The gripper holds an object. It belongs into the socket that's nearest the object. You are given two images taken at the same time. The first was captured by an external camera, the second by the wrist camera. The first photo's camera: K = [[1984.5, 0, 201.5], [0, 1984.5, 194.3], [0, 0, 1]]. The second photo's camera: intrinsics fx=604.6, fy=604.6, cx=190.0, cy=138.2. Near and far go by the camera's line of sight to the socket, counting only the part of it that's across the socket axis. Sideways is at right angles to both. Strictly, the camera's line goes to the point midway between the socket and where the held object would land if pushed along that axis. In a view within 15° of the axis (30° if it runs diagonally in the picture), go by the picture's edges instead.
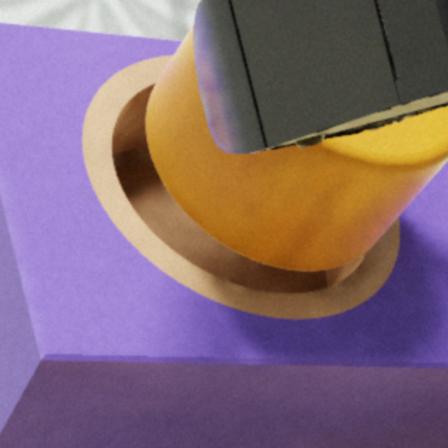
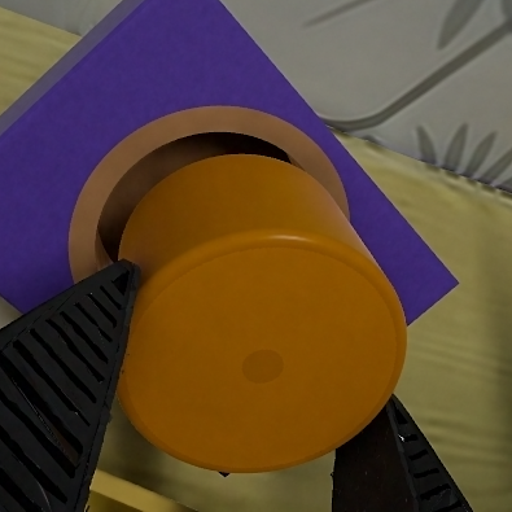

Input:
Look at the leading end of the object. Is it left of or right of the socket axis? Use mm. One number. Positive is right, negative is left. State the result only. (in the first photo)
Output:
1.7
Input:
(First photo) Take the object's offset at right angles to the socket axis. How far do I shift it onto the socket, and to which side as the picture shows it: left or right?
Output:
1.7 mm to the left
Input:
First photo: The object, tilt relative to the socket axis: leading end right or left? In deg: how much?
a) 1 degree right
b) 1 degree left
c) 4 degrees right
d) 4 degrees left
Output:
d
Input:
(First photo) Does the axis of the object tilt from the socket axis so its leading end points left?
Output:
Yes
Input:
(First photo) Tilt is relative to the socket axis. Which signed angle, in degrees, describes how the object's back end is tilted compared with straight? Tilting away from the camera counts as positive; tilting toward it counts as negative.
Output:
-4°
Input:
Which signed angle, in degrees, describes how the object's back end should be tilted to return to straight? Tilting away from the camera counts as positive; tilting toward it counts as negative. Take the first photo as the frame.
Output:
+4°
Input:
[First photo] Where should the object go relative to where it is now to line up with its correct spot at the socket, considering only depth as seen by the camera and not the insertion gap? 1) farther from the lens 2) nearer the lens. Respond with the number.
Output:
2
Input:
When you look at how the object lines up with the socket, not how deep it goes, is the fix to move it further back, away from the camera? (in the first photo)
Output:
No
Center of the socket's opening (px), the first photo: (244, 180)
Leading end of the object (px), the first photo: (267, 160)
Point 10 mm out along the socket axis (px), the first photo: (264, 147)
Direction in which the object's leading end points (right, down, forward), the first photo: [-0.41, 0.56, 0.72]
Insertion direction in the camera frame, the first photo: [-0.38, 0.64, 0.67]
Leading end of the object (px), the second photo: (233, 257)
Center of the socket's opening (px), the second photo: (213, 244)
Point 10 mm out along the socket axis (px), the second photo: (221, 264)
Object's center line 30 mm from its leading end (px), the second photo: (256, 341)
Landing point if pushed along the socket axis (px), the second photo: (229, 249)
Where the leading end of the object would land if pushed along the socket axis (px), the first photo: (258, 174)
